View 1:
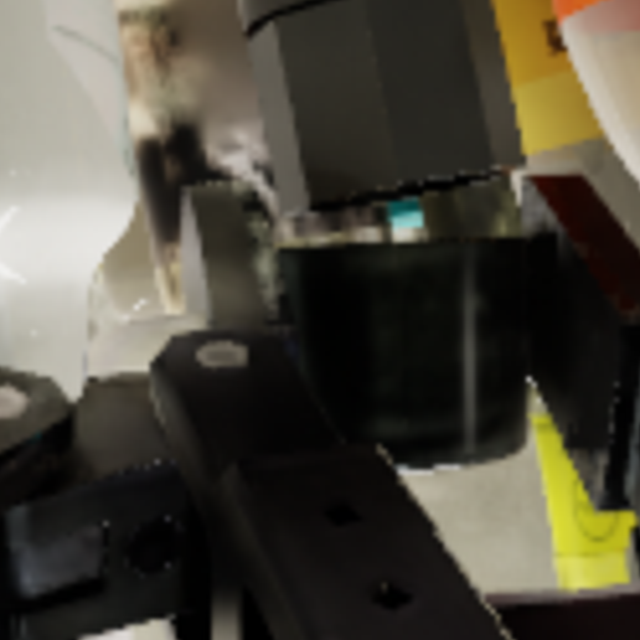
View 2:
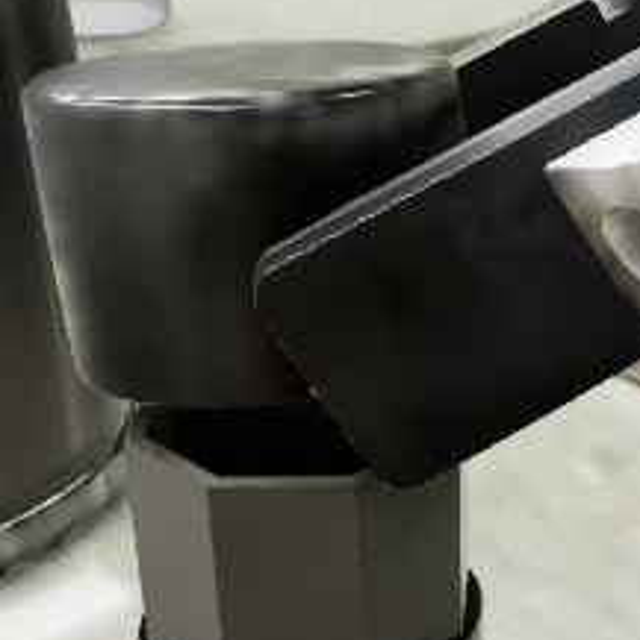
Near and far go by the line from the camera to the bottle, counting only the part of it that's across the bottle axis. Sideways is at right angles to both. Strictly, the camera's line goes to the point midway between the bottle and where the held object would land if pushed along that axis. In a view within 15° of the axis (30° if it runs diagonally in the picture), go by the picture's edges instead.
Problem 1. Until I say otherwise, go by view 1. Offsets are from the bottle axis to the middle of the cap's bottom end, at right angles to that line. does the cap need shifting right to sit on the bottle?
yes
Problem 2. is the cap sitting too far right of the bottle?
no
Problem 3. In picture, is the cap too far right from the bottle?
No
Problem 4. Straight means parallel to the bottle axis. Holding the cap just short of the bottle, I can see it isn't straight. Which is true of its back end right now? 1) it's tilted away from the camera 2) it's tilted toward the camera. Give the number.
1
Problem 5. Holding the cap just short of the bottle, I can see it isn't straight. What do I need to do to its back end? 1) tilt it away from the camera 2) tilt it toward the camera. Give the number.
2
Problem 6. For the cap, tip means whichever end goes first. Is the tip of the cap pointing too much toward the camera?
Yes
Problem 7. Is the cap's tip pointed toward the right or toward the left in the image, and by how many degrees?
Toward the right, 8°
